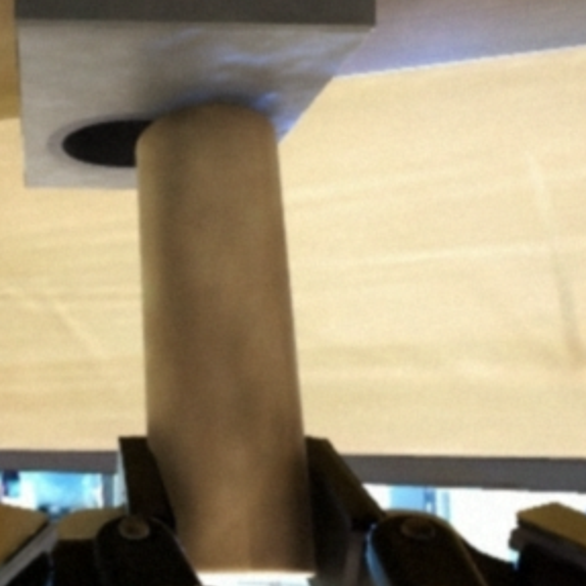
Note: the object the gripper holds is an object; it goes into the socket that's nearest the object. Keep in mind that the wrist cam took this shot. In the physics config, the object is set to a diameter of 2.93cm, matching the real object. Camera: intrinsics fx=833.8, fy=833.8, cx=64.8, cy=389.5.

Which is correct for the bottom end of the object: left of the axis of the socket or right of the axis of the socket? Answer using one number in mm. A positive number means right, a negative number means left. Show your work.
Leading end at (205, 143), socket at (130, 145)
Gap along the axis ≈ 3.3 mm
Pushed straight in, it lands at (205, 128)
Its miss has a component of 74.9 px right
Scale that way ≈ 4.62 px/mm
Offset = 74.9 / 4.62 = 16.2 mm
Final answer: 16.2
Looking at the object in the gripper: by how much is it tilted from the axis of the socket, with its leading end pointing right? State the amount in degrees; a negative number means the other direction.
-2
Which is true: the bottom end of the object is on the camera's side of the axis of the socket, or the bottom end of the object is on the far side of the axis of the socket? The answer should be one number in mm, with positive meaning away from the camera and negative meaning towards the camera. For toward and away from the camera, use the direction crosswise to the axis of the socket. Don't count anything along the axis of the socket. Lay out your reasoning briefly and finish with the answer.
Leading end at (205, 143), socket at (130, 145)
Gap along the axis ≈ 3.3 mm
Pushed straight in, it lands at (205, 128)
Its miss has a component of 14.4 px towards the camera
Scale that way ≈ 1.63 px/mm
Offset = 14.4 / 1.63 = 8.8 mm
Final answer: -8.8
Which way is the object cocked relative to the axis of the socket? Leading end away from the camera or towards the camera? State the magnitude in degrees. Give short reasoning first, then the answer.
If it were straight, the object would be seen about 71° from end-on
It's seen about 58° from end-on
Its tail end leans 71 - 58 = 13° towards the camera, so its leading end points away from the camera
Final answer: 13 degrees away
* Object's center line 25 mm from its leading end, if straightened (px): (205, 260)
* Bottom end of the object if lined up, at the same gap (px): (130, 159)
